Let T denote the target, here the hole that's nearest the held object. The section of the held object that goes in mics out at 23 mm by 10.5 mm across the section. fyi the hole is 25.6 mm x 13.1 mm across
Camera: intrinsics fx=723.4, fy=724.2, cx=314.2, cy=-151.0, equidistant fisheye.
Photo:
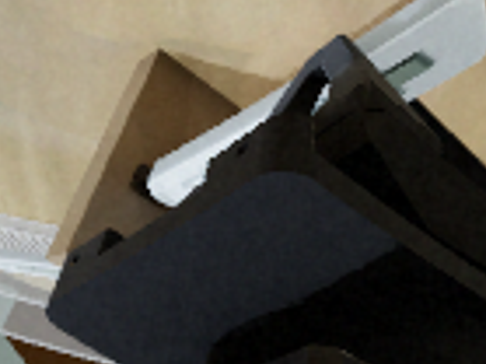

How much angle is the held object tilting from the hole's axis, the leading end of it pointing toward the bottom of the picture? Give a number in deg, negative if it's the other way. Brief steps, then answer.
Leading end at [164, 191]
50 mm back along its center line: [243, 150]
If it were straight, that would be at [247, 158]
The difference has a component of 9.3 px toward the top of the picture
At about 2.97 px/mm, that's 9.3 / 2.97 = 3.1 mm
Its tail end leans asin(3.1 / 50) = 4° that way, so its leading end points toward the bottom of the picture
Answer: 4
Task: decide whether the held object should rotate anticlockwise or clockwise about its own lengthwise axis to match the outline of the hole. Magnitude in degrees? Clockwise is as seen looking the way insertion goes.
1° clockwise
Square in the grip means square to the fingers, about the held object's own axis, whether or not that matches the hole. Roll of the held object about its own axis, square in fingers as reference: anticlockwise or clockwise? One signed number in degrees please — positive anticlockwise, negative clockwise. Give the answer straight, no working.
6
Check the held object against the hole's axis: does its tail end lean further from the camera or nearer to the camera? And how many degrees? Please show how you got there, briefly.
Leading end at [164, 191]
50 mm back along its center line: [243, 150]
If it were straight, that would be at [247, 158]
The difference has a component of 0.4 px further from the camera
At about 2.2 px/mm, that's 0.4 / 2.2 = 0.2 mm
Its tail end leans asin(0.2 / 50) = 0° that way
Answer: 0°
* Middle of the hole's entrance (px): [159, 191]
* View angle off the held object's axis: 36°
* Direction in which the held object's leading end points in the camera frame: [-0.66, 0.58, 0.47]
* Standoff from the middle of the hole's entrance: 6.1 mm
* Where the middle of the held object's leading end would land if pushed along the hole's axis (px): [155, 194]
